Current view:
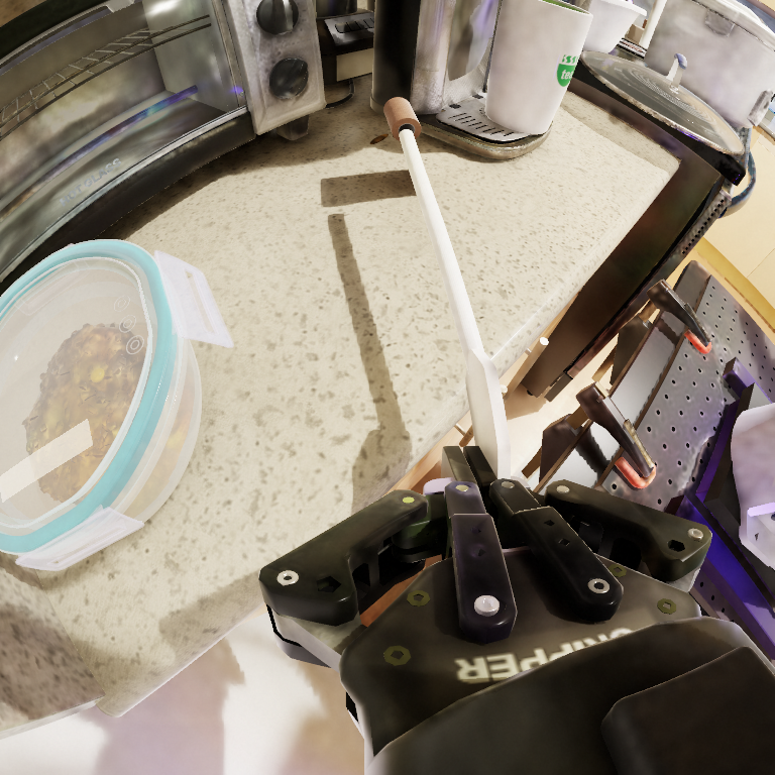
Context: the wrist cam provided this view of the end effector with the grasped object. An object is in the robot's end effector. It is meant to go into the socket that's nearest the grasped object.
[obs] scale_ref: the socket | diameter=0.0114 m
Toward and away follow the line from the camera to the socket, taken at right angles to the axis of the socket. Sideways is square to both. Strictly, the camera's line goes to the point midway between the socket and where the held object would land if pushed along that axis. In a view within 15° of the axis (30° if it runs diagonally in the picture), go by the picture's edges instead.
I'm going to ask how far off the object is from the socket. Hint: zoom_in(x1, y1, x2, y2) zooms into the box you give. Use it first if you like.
zoom_in(340, 80, 450, 190)
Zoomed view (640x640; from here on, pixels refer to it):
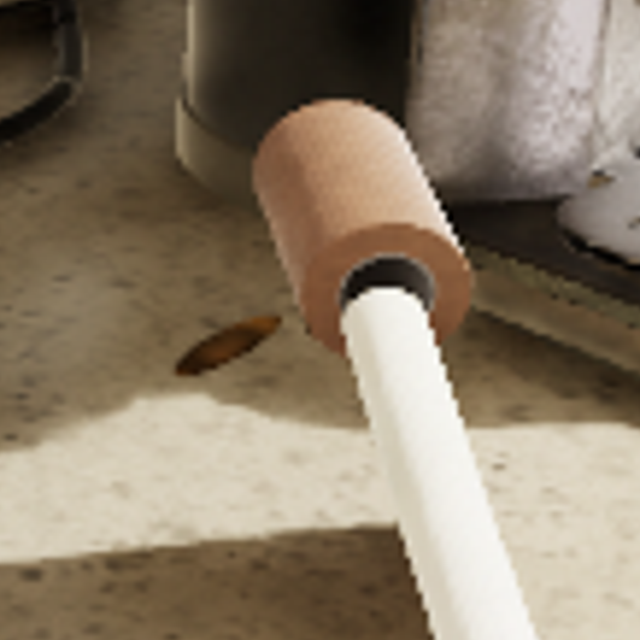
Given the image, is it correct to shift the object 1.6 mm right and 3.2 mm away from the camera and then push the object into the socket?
No. Swing the object's back end 4 degrees right and 5 degrees toward the camera, pivoting on its leading end. Then make that move, and slide it straight in.
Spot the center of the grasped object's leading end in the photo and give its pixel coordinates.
(381, 314)
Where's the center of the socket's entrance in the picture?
(387, 294)
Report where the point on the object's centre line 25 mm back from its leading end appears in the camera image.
(414, 433)
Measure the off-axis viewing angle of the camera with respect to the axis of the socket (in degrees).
30
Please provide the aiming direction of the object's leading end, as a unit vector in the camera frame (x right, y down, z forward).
[-0.12, -0.94, 0.31]
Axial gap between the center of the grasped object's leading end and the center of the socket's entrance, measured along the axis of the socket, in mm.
10.0 mm
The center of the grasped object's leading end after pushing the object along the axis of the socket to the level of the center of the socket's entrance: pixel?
(366, 279)
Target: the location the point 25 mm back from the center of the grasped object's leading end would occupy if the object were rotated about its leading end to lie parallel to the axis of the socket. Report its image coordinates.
(422, 413)
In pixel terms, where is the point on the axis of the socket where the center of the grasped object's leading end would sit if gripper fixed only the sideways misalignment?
(402, 330)
